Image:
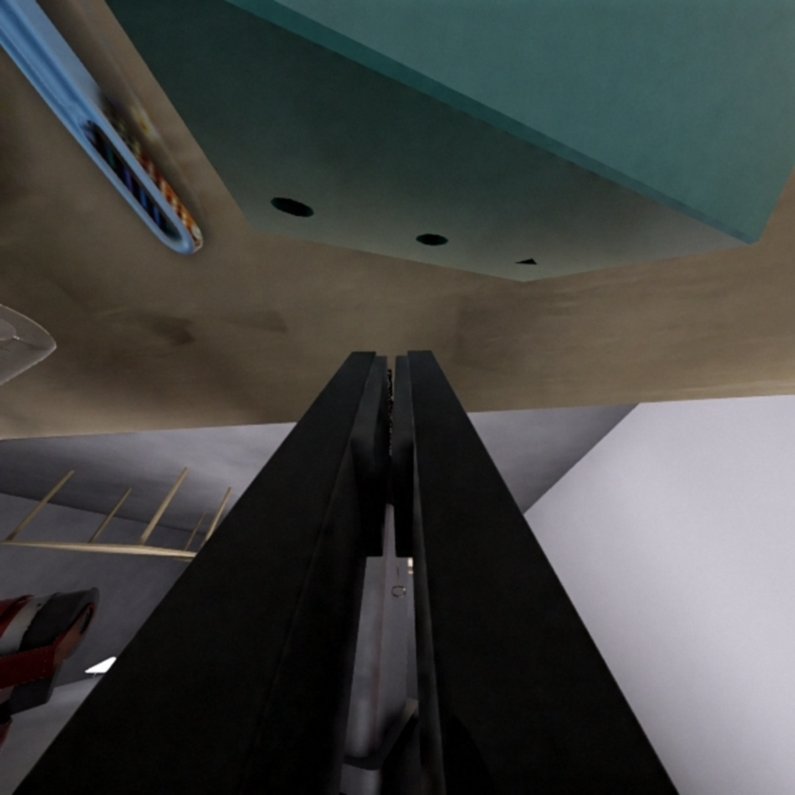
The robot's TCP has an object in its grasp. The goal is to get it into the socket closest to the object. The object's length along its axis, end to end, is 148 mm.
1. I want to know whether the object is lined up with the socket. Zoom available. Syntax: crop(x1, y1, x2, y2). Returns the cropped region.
crop(230, 120, 540, 430)
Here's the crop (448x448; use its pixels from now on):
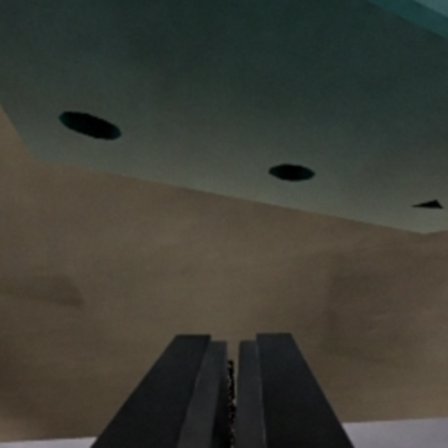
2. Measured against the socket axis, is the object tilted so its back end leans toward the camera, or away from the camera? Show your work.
If it were straight, the object would be seen about 101° from end-on
It's seen about 115° from end-on
Its back end leans 115 - 101 = 14° away from the camera, so its leading end points toward the camera
Answer: Away
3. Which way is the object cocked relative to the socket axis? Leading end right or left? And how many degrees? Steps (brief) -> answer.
Leading end at (230, 360)
10 mm back along its center line: (232, 406)
If it were straight, that would be at (227, 411)
The difference has a component of 4.6 px right
At about 5.13 px/mm, that's 4.6 / 5.13 = 0.9 mm
Its back end leans asin(0.9 / 10) = 5° that way, so its leading end points left
Answer: Left, 5°
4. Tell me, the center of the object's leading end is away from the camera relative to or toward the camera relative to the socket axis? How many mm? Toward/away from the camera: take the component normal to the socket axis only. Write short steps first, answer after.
Leading end at (230, 360), socket at (291, 173)
Gap along the axis ≈ 30.3 mm
Pushed straight in, it lands at (245, 167)
Its miss has a component of 1.9 px toward the camera
Scale that way ≈ 2.27 px/mm
Offset = 1.9 / 2.27 = 0.8 mm
Answer: Toward, 0.8 mm
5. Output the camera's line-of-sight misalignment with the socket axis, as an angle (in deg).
73°
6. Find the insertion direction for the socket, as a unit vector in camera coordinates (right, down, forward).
[0.08, -0.95, -0.30]
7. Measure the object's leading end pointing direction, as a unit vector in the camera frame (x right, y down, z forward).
[-0.02, -0.85, -0.53]
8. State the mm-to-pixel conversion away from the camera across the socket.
2.3
